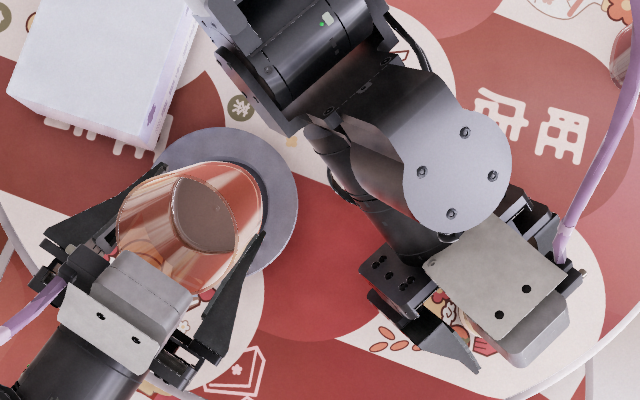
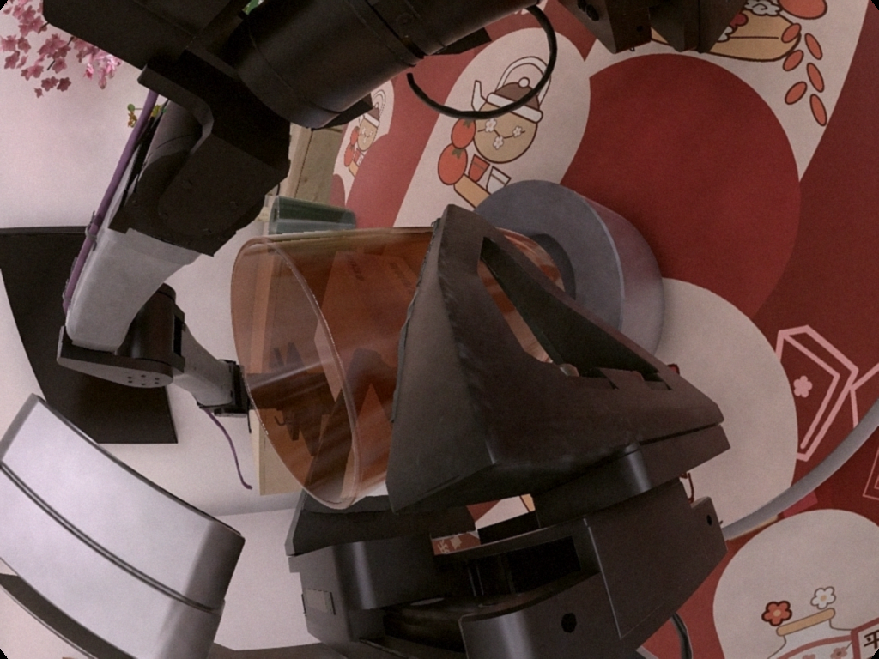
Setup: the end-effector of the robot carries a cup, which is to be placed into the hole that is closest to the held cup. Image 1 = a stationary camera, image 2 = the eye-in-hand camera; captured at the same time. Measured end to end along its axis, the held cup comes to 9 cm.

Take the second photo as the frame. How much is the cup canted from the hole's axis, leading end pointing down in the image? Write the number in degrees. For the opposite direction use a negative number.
-13.0

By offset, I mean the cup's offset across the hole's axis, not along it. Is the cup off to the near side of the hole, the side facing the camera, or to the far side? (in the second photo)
near

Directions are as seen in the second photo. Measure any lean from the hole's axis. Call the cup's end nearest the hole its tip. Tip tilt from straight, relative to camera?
12.0° away from the camera.

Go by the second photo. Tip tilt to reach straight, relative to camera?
12.0° toward the camera.
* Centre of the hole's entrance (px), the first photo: (220, 203)
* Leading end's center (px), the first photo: (216, 207)
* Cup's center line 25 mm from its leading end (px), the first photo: (207, 214)
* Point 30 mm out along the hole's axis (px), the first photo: (217, 199)
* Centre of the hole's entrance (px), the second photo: (510, 302)
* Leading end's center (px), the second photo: (493, 306)
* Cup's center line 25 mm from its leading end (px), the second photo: (452, 320)
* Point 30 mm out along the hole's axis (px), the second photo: (454, 297)
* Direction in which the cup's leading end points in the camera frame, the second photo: [0.68, -0.24, 0.70]
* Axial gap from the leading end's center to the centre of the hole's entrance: 12.9 mm
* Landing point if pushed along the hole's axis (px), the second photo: (516, 308)
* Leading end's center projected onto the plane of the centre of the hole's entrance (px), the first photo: (218, 209)
